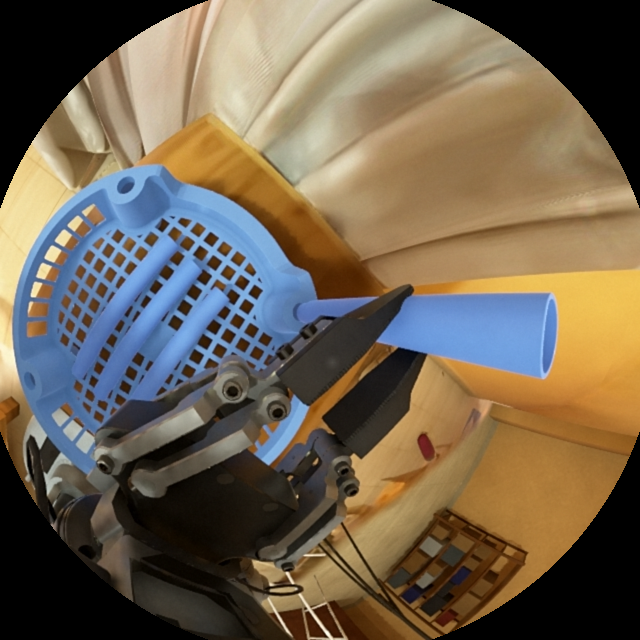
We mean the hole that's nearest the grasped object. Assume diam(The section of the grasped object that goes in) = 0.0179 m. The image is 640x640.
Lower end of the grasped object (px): (306, 312)
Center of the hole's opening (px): (301, 312)
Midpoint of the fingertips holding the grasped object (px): (420, 307)
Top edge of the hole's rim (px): (302, 302)
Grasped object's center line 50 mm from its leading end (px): (329, 314)
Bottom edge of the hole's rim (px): (301, 322)
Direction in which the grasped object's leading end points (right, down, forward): [-0.37, -0.06, 0.93]
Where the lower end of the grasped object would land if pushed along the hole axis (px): (300, 312)
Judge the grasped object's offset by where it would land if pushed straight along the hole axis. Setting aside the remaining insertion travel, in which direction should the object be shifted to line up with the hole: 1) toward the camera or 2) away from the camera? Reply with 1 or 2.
2
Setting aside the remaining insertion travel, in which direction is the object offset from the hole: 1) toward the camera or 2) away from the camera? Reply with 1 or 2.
1
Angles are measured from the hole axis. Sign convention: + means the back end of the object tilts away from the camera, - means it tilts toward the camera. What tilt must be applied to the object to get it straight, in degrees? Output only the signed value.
+5.5
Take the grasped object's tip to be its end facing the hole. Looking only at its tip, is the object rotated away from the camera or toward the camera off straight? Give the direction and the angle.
Away from the camera, 5.5°
